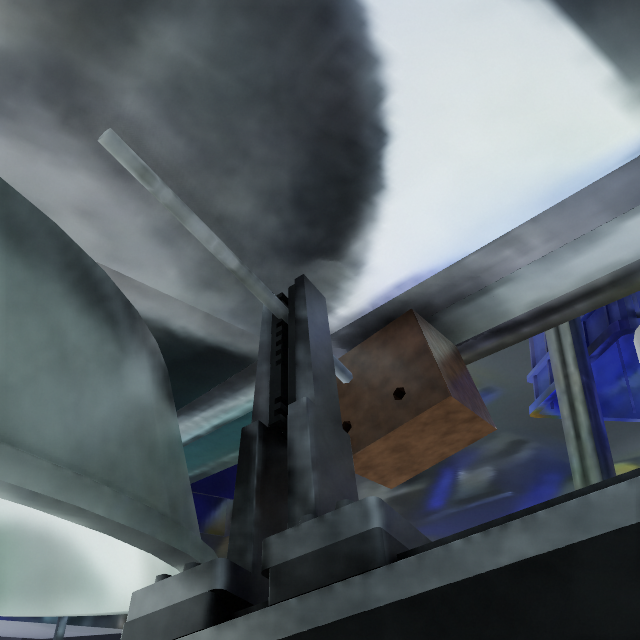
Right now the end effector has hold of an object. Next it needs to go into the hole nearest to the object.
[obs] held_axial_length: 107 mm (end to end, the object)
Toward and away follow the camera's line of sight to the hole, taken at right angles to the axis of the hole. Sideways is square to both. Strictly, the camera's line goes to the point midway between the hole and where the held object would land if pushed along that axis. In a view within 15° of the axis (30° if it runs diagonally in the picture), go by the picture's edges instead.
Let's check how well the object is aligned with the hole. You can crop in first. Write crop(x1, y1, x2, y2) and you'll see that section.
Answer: crop(310, 330, 420, 440)
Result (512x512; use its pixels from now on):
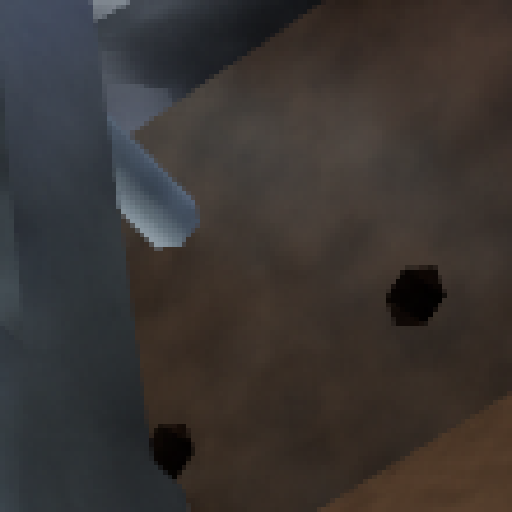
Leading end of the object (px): [176, 224]
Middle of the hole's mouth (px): [415, 296]
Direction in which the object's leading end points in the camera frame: [0.57, 0.60, 0.56]
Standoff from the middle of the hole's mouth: 21.9 mm
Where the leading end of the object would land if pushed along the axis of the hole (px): [339, 325]
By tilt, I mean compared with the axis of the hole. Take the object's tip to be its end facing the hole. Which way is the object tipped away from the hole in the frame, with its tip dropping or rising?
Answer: dropping
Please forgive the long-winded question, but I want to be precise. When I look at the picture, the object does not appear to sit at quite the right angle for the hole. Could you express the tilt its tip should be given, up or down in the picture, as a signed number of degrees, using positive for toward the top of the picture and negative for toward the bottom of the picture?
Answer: +10°
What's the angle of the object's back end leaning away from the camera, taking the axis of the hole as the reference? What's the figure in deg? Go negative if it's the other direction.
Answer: 6
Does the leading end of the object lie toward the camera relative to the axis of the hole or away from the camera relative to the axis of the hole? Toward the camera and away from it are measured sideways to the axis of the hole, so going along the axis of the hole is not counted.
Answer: Away
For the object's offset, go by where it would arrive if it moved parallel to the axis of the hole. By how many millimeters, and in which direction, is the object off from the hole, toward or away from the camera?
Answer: 4.9 mm away from the camera
